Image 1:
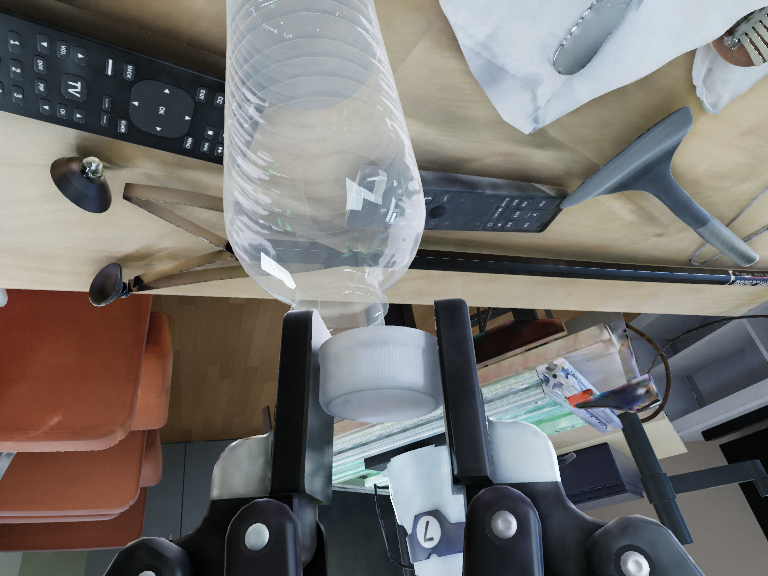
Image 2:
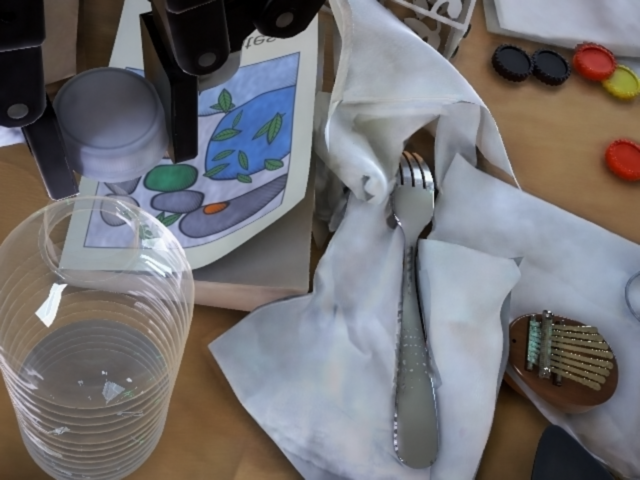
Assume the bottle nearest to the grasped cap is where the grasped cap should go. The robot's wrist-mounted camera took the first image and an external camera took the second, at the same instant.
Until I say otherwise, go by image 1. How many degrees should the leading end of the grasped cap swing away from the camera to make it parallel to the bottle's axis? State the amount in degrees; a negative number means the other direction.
1.2

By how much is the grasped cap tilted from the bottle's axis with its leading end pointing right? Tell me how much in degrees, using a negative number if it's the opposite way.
7.1

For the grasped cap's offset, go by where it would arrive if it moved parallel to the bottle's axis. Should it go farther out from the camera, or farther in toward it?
Farther out from the camera, 17 mm.

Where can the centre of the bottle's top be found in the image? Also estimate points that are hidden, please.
(339, 316)

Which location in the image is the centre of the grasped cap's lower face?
(381, 353)

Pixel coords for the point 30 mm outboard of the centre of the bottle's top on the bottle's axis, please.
(353, 423)

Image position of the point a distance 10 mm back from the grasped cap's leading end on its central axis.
(383, 396)

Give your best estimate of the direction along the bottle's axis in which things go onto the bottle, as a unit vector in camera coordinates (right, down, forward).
[-0.16, -0.84, 0.52]

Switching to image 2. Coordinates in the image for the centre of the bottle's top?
(92, 236)

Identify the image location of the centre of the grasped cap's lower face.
(113, 135)

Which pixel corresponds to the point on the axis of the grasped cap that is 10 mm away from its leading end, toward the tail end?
(109, 112)

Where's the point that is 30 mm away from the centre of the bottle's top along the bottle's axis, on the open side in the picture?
(91, 174)

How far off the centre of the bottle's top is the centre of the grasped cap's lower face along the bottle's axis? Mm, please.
21 mm

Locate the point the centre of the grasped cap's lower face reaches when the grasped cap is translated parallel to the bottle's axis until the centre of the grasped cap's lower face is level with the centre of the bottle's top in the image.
(112, 179)

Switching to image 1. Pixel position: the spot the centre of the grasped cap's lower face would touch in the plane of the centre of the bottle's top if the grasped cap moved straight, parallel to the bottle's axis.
(368, 277)

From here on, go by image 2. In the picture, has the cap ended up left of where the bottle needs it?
No

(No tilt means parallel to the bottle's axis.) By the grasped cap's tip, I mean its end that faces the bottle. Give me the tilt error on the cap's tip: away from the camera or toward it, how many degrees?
Away from the camera, 2.7°

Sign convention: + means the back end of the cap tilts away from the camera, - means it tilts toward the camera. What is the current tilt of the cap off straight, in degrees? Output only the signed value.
-2.7
